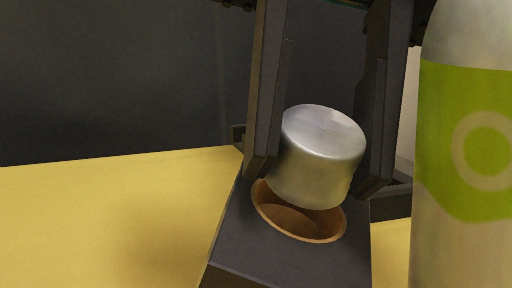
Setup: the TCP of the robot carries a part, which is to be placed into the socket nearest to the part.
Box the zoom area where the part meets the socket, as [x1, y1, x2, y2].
[220, 128, 380, 288]
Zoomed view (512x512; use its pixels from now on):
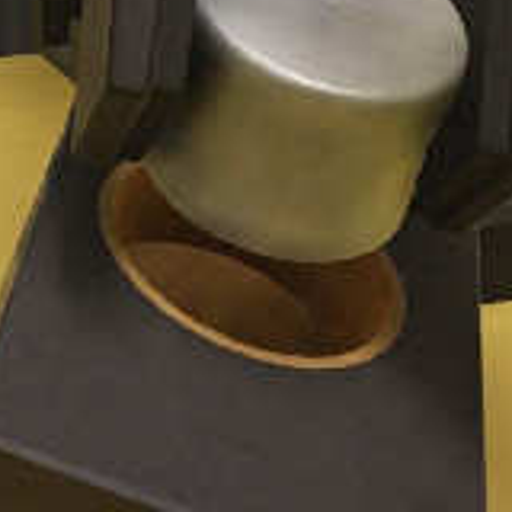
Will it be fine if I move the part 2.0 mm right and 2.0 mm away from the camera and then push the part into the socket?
Not yet. Tilt the part's tail end 4.4 degrees right and 6.5 degrees away from the camera, pivoting on its leading end. Then make that move, and slide it straight in.
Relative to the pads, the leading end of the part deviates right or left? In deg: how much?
left, 0.1 degrees
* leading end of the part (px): [270, 172]
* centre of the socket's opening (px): [253, 250]
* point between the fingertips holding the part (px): [299, 159]
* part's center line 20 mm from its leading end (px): [325, 21]
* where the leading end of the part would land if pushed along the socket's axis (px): [232, 251]
